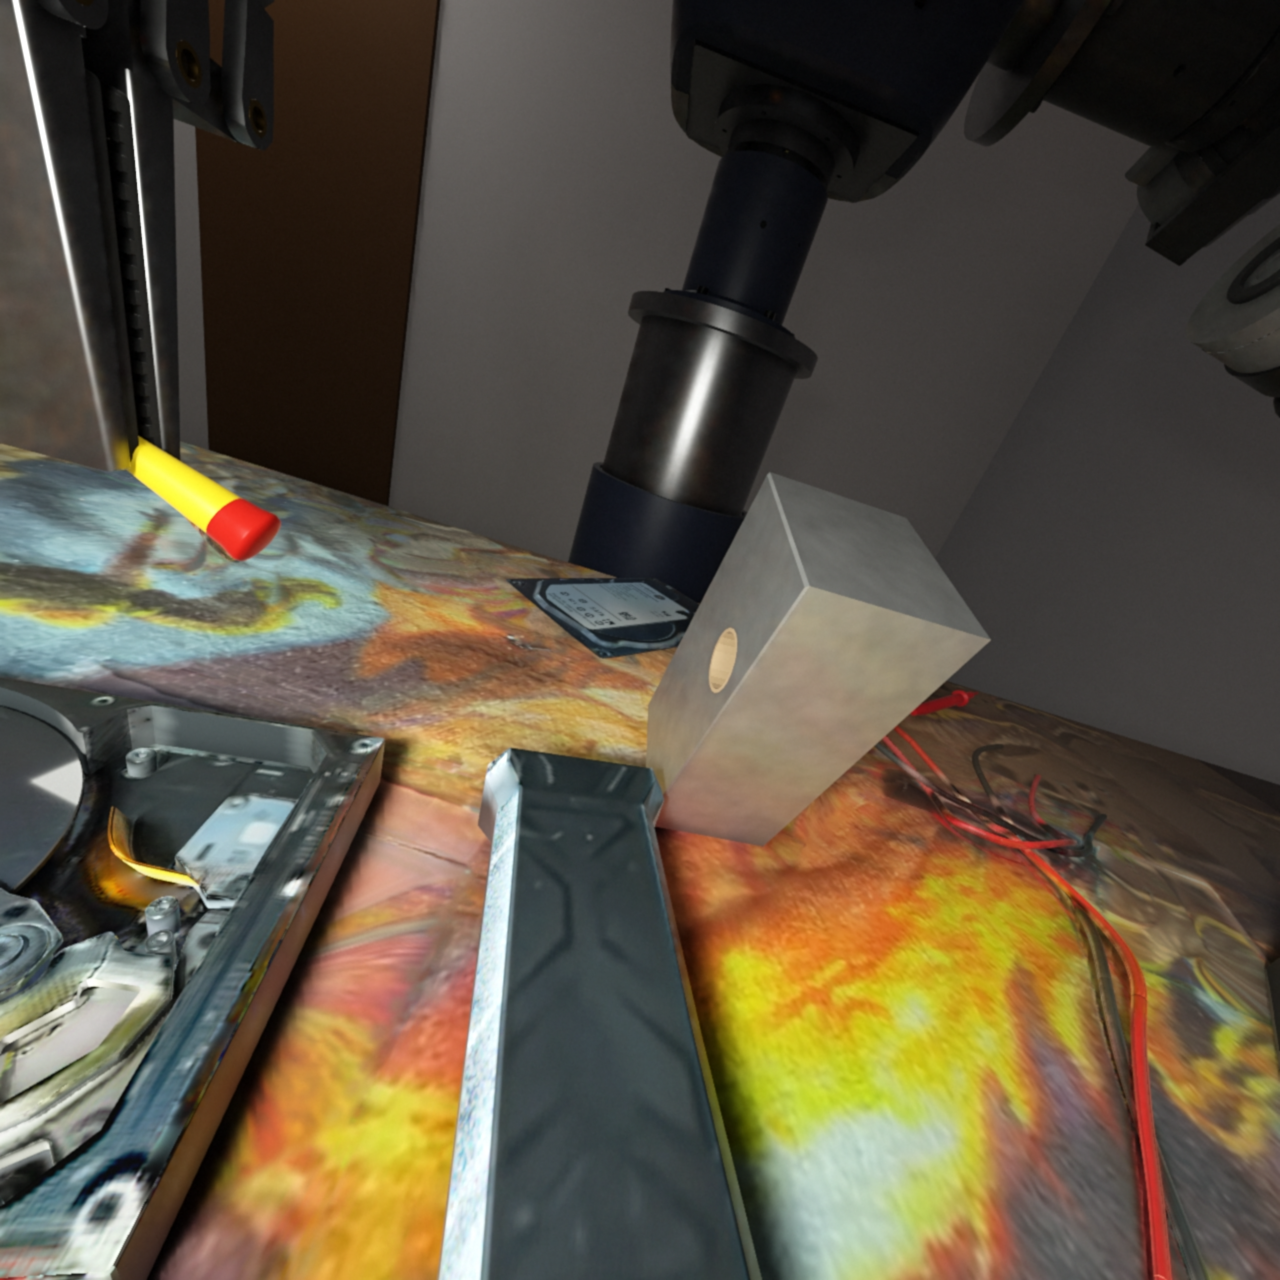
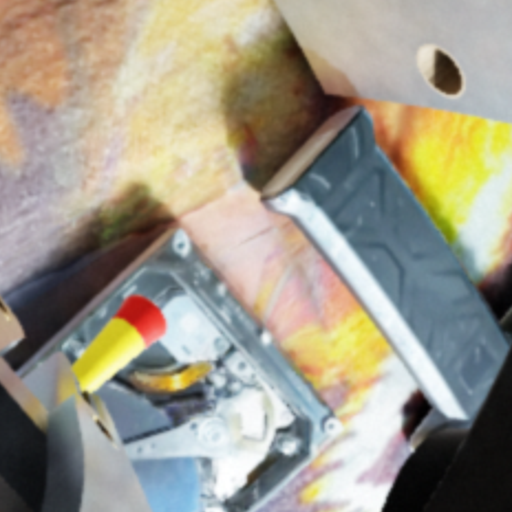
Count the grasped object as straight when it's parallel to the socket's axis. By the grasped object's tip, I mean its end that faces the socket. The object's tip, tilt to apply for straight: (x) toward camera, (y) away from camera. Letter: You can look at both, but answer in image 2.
x
